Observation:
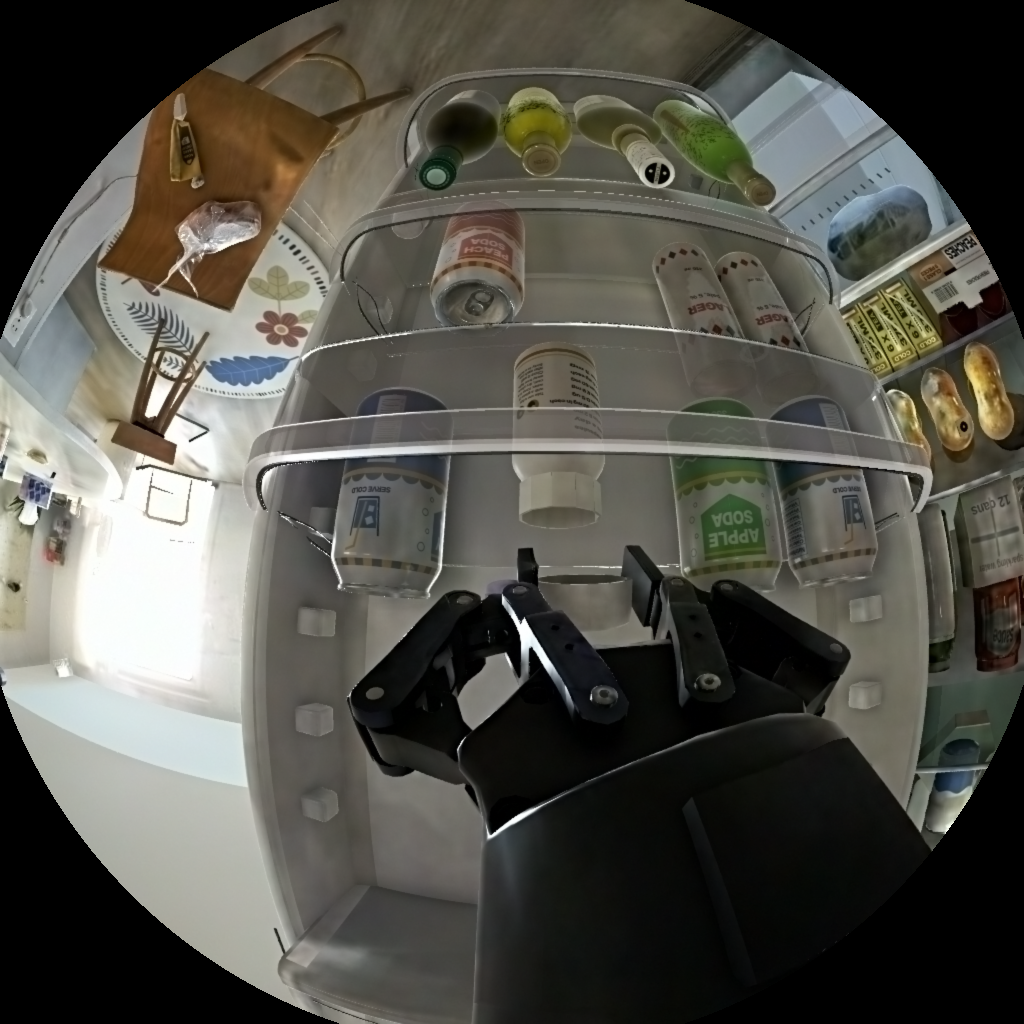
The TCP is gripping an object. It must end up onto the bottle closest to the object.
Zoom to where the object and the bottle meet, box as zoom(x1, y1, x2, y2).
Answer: zoom(490, 440, 700, 650)
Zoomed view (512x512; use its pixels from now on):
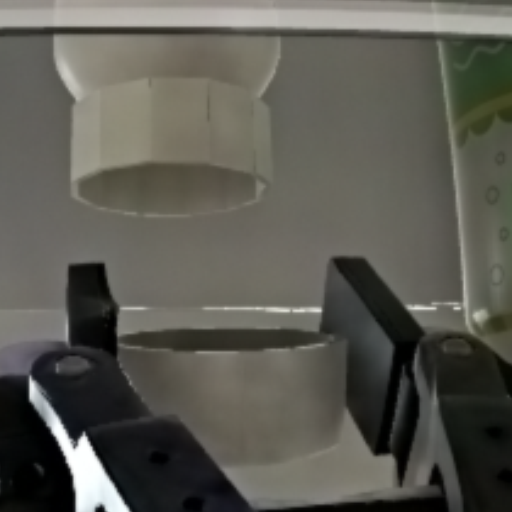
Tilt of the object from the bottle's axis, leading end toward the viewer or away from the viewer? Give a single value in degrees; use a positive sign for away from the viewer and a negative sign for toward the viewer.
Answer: -12
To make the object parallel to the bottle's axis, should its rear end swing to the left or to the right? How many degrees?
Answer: 0°
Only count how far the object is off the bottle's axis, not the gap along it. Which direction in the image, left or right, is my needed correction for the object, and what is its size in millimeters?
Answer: Left, 9.5 mm
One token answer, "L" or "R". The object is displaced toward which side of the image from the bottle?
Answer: R
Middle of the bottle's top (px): [170, 192]
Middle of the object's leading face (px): [223, 338]
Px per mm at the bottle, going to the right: 5.4
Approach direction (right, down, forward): [0.03, -0.96, 0.28]
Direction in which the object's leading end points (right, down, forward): [0.00, -1.00, 0.08]
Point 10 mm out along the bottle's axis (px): [170, 244]
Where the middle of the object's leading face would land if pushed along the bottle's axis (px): [221, 190]
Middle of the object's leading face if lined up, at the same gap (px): [170, 339]
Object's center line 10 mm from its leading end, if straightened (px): [223, 394]
